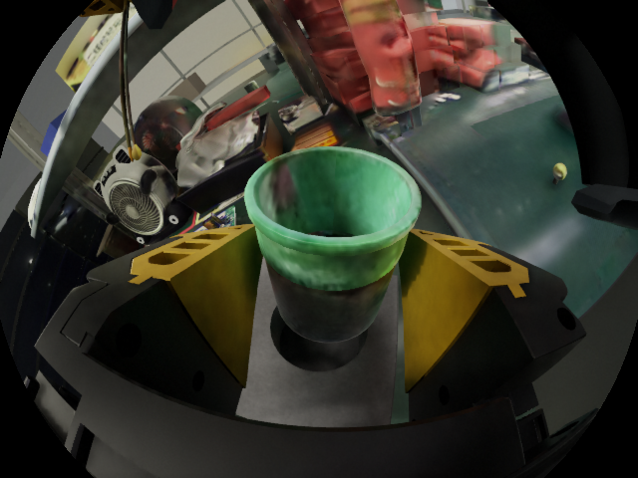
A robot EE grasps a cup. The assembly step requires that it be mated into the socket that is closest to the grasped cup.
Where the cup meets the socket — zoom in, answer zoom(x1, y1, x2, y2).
zoom(170, 70, 470, 370)
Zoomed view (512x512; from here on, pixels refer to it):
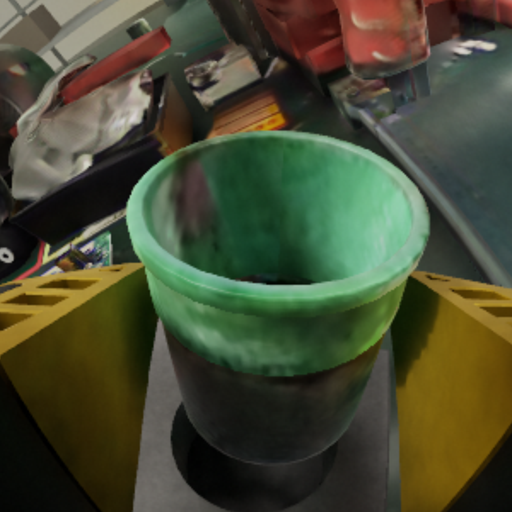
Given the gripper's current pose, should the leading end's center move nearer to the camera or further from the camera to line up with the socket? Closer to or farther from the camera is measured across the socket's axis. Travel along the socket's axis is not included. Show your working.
Leading end at [271, 382], socket at [254, 432]
Gap along the axis ≈ 19.0 mm
Pushed straight in, it lands at [269, 408]
Its miss has a component of 25.4 px further from the camera
Scale that way ≈ 2.51 px/mm
Offset = 25.4 / 2.51 = 10.1 mm
Final answer: nearer
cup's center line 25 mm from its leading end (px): [273, 336]
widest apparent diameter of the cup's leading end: 177 px
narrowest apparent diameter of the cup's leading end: 151 px
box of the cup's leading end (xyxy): [182, 315, 358, 466]
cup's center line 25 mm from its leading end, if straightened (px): [273, 336]
